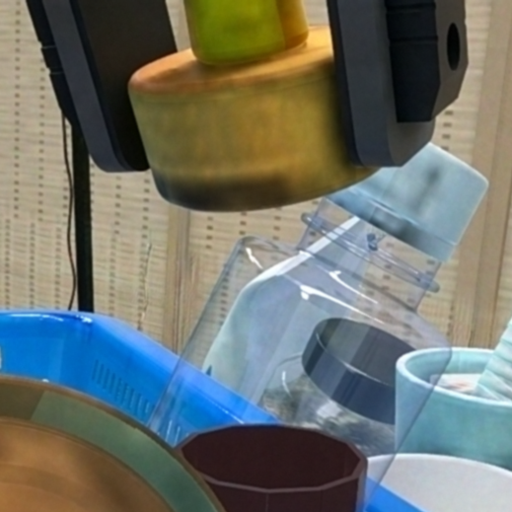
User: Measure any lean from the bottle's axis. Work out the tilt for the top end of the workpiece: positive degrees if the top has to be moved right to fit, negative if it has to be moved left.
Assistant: +15°

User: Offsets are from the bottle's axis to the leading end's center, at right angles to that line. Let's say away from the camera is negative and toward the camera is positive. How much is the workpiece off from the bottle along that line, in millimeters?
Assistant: -4 mm

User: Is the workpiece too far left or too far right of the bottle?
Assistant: left

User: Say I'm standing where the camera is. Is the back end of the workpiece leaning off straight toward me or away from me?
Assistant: Toward

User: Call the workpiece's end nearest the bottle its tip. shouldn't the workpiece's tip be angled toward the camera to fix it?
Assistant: yes

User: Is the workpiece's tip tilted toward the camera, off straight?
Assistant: No.
